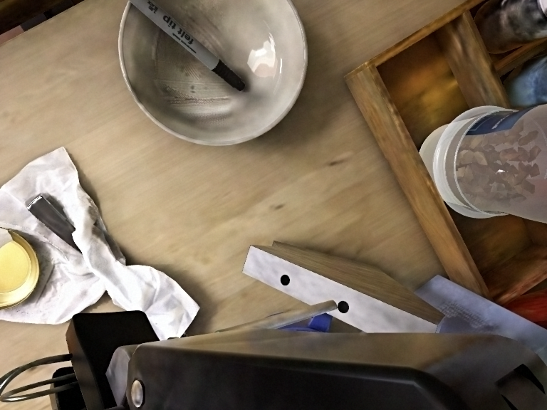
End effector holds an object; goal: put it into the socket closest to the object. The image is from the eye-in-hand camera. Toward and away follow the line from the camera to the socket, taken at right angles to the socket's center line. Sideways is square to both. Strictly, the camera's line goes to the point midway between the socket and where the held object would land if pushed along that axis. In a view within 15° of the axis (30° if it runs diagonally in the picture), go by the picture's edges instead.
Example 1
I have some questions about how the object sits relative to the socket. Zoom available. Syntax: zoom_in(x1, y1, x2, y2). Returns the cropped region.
zoom_in(280, 240, 380, 340)
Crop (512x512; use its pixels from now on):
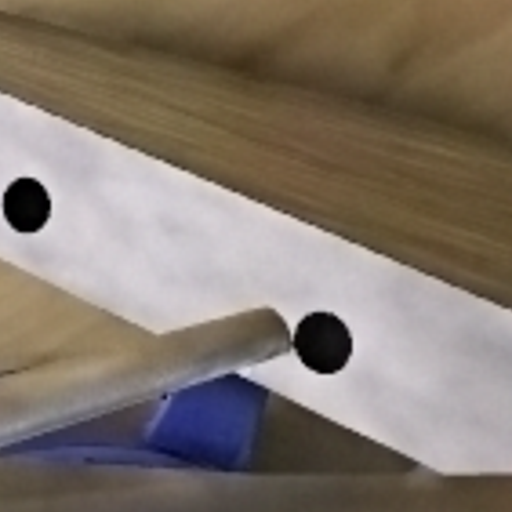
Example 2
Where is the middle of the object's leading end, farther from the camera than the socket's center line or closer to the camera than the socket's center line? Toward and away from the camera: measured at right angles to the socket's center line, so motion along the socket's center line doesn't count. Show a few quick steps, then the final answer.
Leading end at [285, 327], socket at [322, 342]
Gap along the axis ≈ 29.3 mm
Pushed straight in, it lands at [364, 303]
Its miss has a component of 51.8 px closer to the camera
Scale that way ≈ 7.1 px/mm
Offset = 51.8 / 7.1 = 7.3 mm
Final answer: Closer
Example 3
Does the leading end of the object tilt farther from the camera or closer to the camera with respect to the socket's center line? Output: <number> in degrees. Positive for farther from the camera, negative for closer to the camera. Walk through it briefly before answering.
If it were straight, the object would be seen about 22° from end-on
It's seen about 28° from end-on
Its rear end leans 28 - 22 = 6° farther from the camera, so its leading end points closer to the camera
Final answer: -6
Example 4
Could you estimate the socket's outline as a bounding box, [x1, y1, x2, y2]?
[294, 311, 352, 374]
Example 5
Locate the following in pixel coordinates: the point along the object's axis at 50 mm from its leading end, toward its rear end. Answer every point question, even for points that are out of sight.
[54, 396]
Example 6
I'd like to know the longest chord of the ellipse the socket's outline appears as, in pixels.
64 px
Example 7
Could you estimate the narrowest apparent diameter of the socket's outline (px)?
57 px
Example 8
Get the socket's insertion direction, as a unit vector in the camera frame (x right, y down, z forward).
[0.50, 0.13, 0.85]
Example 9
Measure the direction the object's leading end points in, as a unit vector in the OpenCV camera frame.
[0.59, 0.09, 0.80]
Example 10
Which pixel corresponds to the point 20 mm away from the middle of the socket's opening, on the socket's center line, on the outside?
[268, 360]
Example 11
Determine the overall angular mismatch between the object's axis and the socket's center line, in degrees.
6°
